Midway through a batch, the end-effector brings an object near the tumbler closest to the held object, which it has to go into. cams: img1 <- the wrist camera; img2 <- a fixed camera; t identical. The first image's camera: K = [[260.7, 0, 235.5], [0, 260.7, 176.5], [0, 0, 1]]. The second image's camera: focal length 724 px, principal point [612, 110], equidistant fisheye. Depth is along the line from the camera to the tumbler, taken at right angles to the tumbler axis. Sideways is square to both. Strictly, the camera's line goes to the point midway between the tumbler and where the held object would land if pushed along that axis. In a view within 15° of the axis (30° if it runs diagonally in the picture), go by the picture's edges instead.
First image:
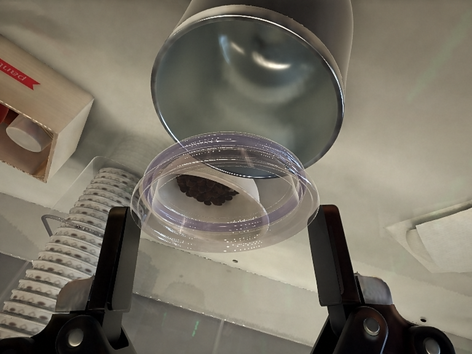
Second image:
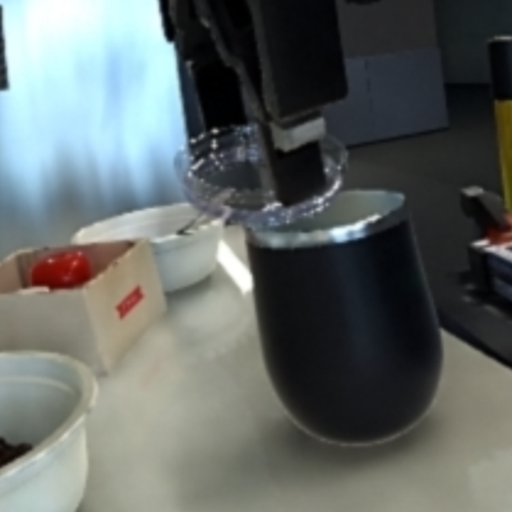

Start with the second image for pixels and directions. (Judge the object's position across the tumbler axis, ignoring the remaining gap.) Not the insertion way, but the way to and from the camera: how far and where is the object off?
9.3 mm too close to the camera
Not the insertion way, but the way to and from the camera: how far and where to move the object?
9.3 mm farther from the camera
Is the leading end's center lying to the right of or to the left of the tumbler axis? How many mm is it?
left, 26.8 mm
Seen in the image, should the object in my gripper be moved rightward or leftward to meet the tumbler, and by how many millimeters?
Rightward, 26.8 mm
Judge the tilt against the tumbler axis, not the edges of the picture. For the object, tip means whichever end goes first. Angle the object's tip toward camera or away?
toward
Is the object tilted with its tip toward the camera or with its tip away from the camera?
It's tilted 15° with its tip away from the camera.
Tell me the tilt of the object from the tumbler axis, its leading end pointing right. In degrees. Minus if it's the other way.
-6
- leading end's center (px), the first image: [225, 186]
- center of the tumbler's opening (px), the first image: [241, 119]
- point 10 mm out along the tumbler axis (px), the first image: [235, 135]
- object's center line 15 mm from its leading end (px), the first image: [226, 214]
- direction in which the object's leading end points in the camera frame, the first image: [-0.05, -0.80, 0.60]
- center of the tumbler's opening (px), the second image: [324, 209]
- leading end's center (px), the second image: [262, 190]
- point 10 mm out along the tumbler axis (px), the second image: [321, 188]
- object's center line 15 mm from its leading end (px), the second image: [261, 159]
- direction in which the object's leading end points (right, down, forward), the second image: [-0.13, 0.95, 0.30]
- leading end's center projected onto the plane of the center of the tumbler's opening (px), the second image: [268, 223]
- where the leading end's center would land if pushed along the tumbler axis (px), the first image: [233, 162]
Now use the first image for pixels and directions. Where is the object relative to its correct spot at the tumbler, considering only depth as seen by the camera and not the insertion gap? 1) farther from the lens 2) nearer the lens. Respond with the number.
1
